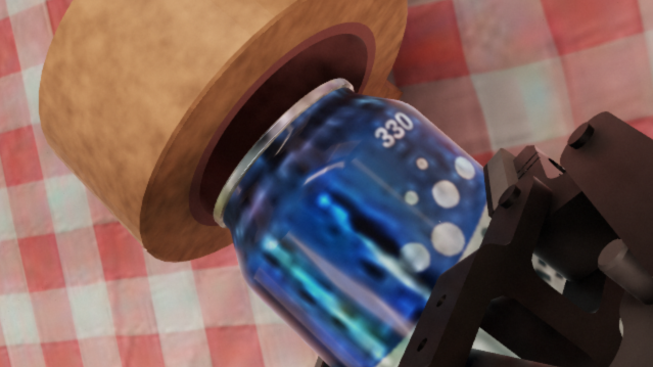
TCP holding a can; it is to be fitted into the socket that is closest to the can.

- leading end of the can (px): (282,151)
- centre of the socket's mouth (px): (289,130)
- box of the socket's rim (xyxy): [200, 34, 367, 216]
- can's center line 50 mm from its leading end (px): (415,273)
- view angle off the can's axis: 76°
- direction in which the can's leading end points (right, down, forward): [-0.73, -0.66, 0.15]
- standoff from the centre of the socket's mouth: 6.6 mm
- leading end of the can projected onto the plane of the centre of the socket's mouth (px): (266,137)
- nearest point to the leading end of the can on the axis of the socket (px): (304,144)

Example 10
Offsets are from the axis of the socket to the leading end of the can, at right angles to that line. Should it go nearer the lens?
No

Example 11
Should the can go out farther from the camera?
Yes

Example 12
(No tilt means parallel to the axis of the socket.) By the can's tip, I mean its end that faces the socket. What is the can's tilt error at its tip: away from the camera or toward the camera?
The tip is off by 7° toward the camera.

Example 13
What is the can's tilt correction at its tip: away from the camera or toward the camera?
The tip needs 7° away from the camera.
